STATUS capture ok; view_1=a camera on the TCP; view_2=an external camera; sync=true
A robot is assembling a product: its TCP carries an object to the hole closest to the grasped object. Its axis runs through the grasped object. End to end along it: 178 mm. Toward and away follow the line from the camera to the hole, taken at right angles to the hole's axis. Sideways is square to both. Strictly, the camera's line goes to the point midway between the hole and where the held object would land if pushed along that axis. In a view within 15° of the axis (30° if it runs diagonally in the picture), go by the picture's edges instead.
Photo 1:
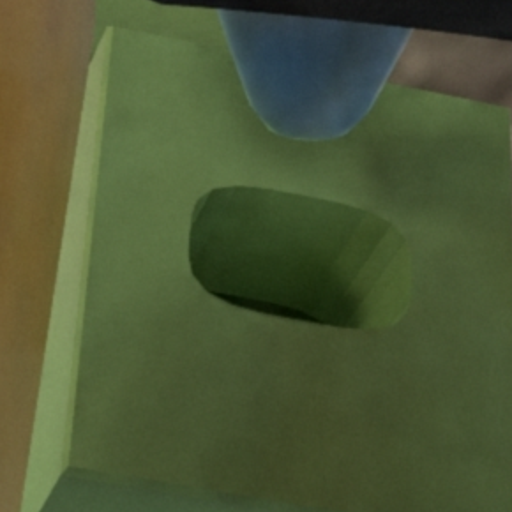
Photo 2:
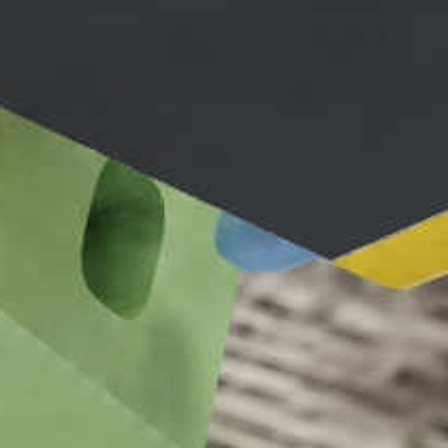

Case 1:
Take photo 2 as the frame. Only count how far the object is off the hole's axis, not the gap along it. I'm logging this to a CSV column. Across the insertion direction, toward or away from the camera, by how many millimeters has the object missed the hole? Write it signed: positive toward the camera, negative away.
-5.3
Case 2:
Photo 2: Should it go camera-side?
Yes.
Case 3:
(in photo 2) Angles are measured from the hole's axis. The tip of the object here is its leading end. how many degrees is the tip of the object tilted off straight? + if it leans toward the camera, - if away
+13°
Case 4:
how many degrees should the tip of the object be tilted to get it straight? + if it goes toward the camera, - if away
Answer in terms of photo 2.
-13°
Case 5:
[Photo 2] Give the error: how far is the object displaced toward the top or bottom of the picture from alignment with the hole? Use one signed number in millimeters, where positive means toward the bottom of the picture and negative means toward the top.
+3.6 mm
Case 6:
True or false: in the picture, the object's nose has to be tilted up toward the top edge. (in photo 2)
True
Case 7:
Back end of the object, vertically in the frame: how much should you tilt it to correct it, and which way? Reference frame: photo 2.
9°, down
